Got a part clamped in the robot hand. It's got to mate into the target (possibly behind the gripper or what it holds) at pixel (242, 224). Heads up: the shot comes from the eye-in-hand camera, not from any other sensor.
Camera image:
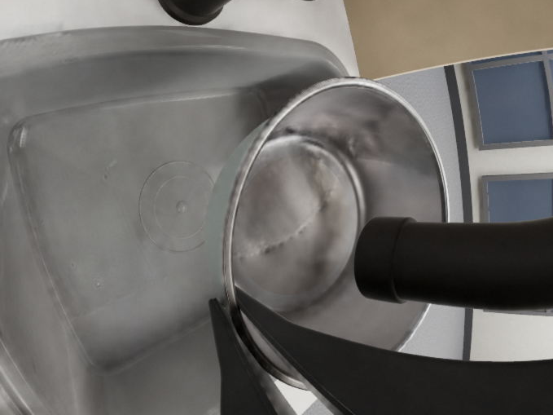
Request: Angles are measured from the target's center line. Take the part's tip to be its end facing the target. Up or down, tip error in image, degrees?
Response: Up 3.9°

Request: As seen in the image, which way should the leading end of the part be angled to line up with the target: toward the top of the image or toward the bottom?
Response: bottom

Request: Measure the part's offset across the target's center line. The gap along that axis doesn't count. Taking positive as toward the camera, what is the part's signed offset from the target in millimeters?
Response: -24.2 mm

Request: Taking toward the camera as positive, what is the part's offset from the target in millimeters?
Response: -24.2 mm

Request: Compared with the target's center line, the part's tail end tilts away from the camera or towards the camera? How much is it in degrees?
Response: towards, 10.3°

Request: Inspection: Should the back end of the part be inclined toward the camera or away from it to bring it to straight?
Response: The back end should be inclined 10.3° away from the camera.

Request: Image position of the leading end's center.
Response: (298, 226)

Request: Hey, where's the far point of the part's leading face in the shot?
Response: (359, 232)

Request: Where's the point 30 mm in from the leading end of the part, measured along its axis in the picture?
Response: (342, 234)

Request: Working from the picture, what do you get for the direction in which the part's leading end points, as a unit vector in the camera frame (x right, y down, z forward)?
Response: [-0.63, 0.00, 0.77]

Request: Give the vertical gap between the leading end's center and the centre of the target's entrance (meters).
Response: 0.0122 m

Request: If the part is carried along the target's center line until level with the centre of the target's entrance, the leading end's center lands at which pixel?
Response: (280, 225)
